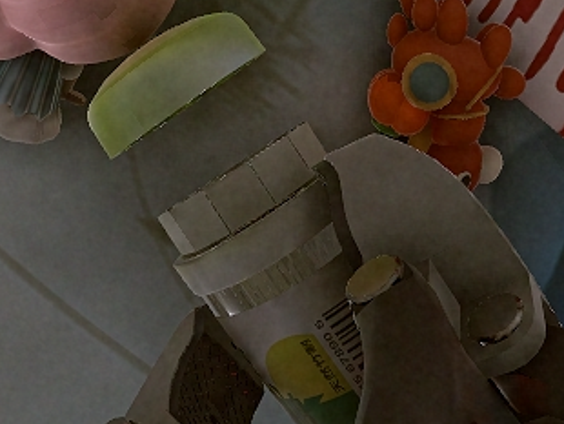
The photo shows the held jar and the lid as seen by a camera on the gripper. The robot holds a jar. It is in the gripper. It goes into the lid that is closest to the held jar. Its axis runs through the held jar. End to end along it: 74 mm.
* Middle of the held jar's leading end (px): [232, 168]
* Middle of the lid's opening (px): [188, 104]
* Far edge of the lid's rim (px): [189, 106]
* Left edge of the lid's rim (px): [119, 153]
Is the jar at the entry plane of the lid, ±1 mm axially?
No
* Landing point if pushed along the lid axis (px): [186, 104]
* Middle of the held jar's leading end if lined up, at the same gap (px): [229, 163]
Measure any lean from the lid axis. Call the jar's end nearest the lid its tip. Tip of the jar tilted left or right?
Right
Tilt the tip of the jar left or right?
Left
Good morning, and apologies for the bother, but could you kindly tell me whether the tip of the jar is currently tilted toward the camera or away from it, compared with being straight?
Away
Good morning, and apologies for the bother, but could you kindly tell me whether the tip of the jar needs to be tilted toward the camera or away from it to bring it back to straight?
Toward
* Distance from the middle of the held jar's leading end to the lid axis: 12.1 mm
